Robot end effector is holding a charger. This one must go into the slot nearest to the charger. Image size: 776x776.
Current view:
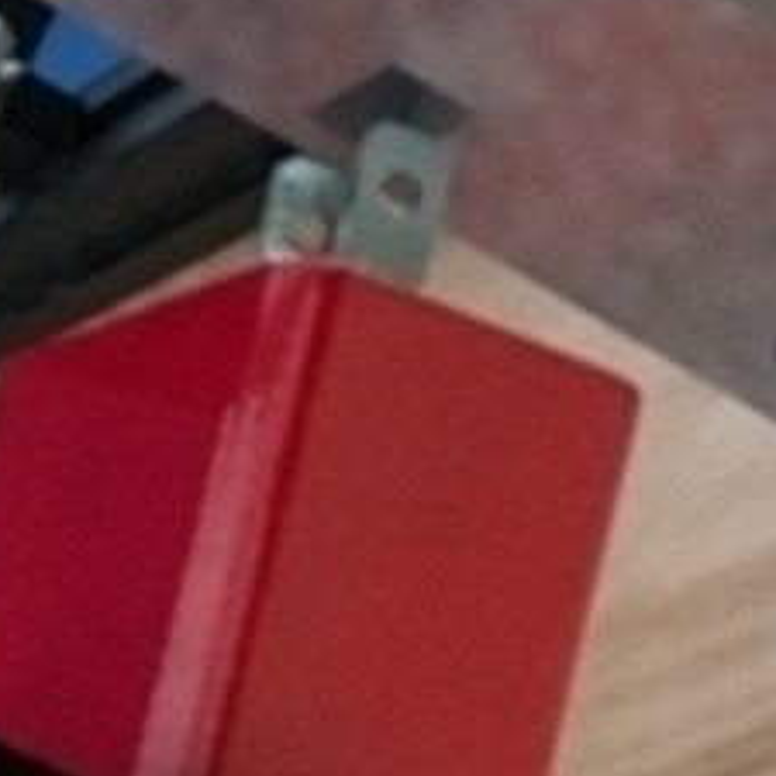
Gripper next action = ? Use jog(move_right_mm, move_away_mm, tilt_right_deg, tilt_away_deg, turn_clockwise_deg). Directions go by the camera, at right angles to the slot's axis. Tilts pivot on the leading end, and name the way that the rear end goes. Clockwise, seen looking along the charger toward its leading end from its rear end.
jog(0.5, 0.0, -9, -4, -4)

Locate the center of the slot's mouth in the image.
(391, 115)

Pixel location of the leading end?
(367, 152)

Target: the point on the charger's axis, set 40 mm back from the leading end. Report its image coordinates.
(223, 717)

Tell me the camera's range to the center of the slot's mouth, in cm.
41.0 cm

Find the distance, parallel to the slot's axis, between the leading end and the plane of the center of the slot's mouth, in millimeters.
3.2 mm

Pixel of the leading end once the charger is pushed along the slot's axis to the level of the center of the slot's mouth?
(385, 112)

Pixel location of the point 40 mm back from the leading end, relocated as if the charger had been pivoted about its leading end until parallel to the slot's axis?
(136, 675)

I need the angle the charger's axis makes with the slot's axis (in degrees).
10 degrees
